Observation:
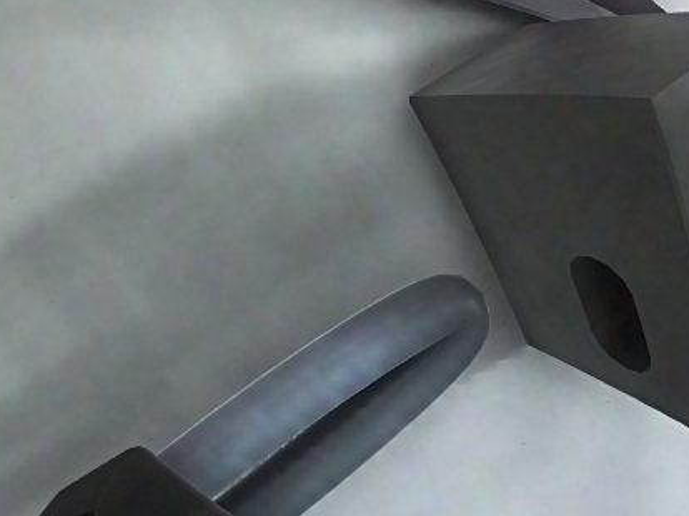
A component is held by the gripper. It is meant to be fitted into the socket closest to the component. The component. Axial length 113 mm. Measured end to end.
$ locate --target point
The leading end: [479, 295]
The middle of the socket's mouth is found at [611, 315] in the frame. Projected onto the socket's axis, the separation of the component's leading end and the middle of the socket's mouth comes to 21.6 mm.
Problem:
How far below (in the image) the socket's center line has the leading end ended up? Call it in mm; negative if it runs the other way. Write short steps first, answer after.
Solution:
Leading end at [479, 295], socket at [611, 315]
Gap along the axis ≈ 21.6 mm
Pushed straight in, it lands at [576, 219]
Its miss has a component of 96.3 px up in the image
Scale that way ≈ 6.16 px/mm
Offset = 96.3 / 6.16 = 15.6 mm
Final answer: -15.6
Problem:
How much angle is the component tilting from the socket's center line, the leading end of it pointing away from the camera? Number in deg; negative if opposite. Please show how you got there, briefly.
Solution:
If it were straight, the component would be seen about 69° from end-on
It's seen about 65° from end-on
Its back end leans 69 - 65 = 4° toward the camera, so its leading end points away from the camera
Final answer: 4
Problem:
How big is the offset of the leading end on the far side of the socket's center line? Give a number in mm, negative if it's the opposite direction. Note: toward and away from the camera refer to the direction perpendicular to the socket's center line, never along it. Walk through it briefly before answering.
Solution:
Leading end at [479, 295], socket at [611, 315]
Gap along the axis ≈ 21.6 mm
Pushed straight in, it lands at [576, 219]
Its miss has a component of 33.2 px toward the camera
Scale that way ≈ 2.94 px/mm
Offset = 33.2 / 2.94 = 11.3 mm
Final answer: -11.3
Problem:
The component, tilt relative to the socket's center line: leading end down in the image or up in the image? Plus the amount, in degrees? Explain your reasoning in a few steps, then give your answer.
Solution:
Leading end at [479, 295]
30 mm back along its center line: [320, 417]
If it were straight, that would be at [320, 420]
The difference has a component of 1.3 px up in the image
At about 7.19 px/mm, that's 1.3 / 7.19 = 0.2 mm
Its back end leans asin(0.2 / 30) = 0° that way
Final answer: 0°
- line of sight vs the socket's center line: 61°
